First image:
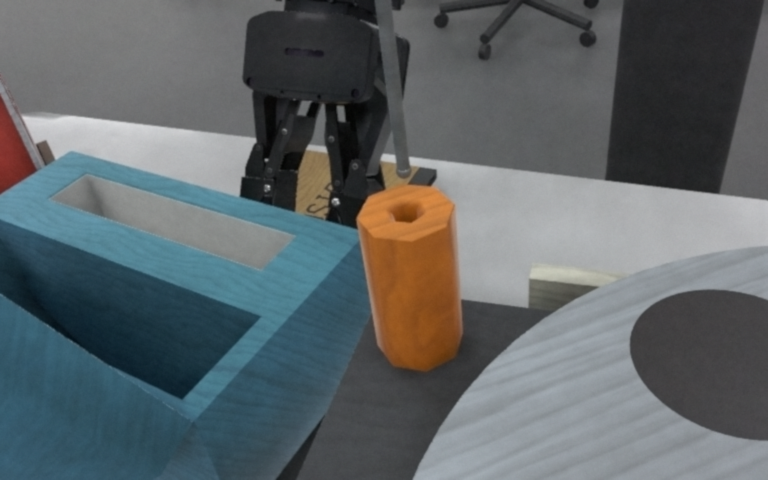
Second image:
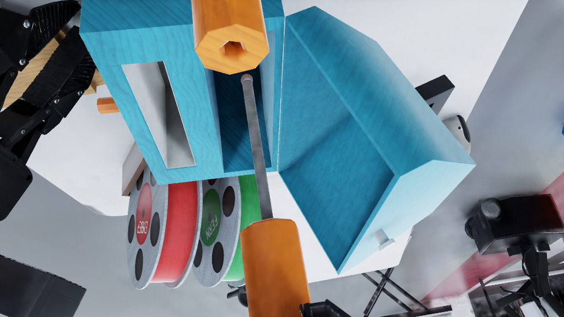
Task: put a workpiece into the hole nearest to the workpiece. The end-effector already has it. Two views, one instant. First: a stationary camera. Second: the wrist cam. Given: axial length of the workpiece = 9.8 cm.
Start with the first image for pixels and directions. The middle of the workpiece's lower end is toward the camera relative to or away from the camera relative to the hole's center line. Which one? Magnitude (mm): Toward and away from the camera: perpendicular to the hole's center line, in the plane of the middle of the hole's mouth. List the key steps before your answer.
The first image: leading end at (404, 177), hole at (405, 210)
The second image: leading end at (246, 75), hole at (233, 51)
Let g be the gap along the axis, d the offset away from the first image's camera, and s the offset to the right in the first image
s ≈ 0.6 mm
In the first image it looks 7.4 mm out along the axis: 0.81 g + 0.58 d = 7.4
In the second image it looks 3.0 mm across the axis (right is positive): -0.85 d - 0.53 s = 3.0
Solving: g = 11.9 mm, d = -3.9 mm
=> Toward, 3.9 mm

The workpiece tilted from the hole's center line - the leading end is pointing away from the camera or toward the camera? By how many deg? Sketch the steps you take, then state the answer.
If it were straight, the workpiece would be seen about 57° from end-on
It's seen about 57° from end-on
Its rear end leans 57 - 57 = 0°
=> 0°
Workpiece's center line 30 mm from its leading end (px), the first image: (389, 50)
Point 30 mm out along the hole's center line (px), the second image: (242, 132)
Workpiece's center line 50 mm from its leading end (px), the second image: (269, 234)
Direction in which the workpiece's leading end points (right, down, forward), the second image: [-0.15, -0.88, 0.45]
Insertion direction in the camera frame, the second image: [-0.14, -0.88, 0.45]
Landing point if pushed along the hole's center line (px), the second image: (242, 44)
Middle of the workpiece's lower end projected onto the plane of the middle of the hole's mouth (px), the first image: (409, 220)

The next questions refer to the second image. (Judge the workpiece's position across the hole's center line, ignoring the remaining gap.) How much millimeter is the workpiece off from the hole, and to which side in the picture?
3.1 mm to the right
